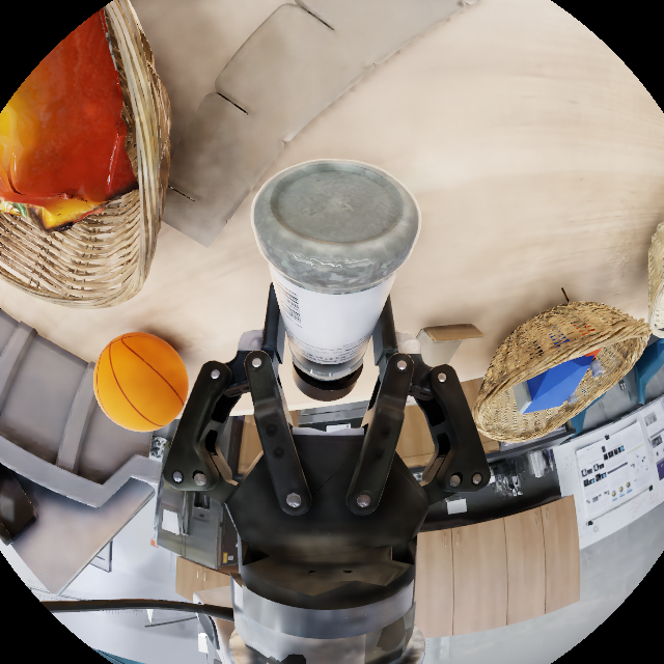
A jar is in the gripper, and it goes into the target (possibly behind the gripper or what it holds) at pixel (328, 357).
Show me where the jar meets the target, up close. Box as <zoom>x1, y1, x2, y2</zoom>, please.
<zoom>190, 100, 590, 500</zoom>
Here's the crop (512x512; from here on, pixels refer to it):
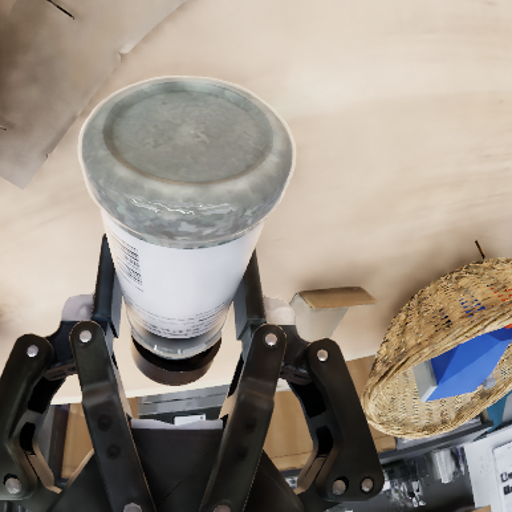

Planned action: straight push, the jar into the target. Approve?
Not yet. Swing the jar's rear end 3.5° right and 14.8° farther from the camera, pivoting on its leading end. Shift the jar 0.0019 m right and 0.0005 m farther from the camera. Then guide it straight in.
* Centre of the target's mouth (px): (177, 330)
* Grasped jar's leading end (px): (175, 320)
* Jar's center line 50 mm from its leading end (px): (178, 275)
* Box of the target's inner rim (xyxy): [137, 298, 214, 365]
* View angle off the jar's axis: 20.4°
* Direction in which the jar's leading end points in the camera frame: [-0.04, 0.41, 0.91]
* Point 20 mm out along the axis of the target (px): (182, 308)
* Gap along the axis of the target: 0.0090 m
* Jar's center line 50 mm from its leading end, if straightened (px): (193, 252)
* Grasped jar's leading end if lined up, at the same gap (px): (179, 320)
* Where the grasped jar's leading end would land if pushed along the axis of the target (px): (173, 330)
